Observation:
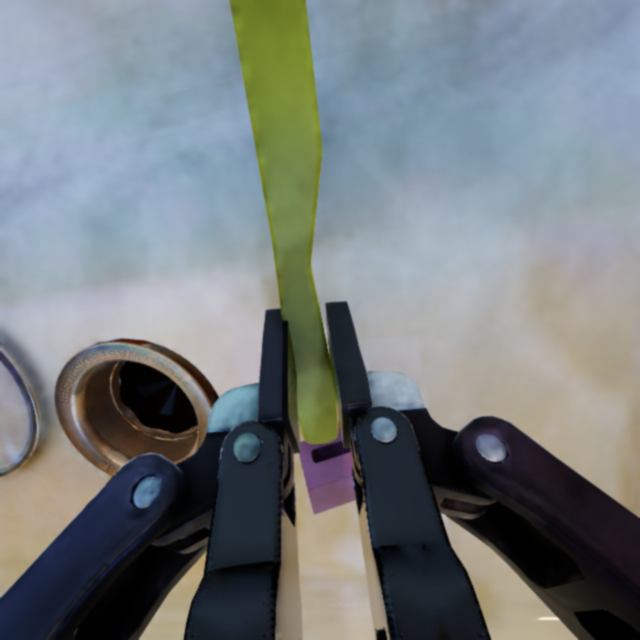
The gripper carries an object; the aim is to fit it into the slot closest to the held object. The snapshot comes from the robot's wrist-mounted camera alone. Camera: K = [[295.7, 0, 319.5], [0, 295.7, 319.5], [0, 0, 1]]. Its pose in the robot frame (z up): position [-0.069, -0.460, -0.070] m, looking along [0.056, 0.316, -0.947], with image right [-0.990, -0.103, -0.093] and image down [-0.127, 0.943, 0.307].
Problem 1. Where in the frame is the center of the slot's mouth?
(331, 450)
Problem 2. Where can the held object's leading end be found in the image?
(321, 441)
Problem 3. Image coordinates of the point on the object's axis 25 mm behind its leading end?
(315, 401)
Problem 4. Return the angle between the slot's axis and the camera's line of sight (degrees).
28°
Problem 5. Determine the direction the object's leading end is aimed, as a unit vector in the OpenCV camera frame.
[0.09, 0.82, 0.56]
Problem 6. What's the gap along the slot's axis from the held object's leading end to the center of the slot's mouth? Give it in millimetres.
17 mm
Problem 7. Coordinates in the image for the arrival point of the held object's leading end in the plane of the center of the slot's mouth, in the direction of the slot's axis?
(324, 461)
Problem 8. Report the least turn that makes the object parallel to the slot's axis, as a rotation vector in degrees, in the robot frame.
[-3, -1, 0]
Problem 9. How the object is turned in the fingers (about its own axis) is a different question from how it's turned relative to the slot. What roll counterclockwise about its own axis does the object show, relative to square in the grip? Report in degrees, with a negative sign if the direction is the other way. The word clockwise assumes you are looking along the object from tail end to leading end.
0
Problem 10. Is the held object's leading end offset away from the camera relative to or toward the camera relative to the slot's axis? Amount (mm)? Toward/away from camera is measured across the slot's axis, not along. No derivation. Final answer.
Toward, 4 mm
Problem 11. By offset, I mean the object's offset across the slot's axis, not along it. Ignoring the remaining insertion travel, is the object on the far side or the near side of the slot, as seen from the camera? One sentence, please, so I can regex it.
It is on the near side.
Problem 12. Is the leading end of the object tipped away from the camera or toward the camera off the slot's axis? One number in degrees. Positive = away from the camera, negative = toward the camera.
-3
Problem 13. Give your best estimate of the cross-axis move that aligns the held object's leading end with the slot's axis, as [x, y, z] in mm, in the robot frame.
[-2.7, -2.2, -4.6]
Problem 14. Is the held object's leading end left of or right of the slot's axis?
Left
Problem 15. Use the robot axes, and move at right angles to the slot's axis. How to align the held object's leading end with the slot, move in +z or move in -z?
-z
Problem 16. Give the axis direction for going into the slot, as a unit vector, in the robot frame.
[-0.15, 0.92, -0.35]
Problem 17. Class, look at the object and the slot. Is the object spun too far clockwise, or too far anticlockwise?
clockwise
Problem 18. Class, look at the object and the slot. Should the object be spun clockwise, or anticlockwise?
anticlockwise
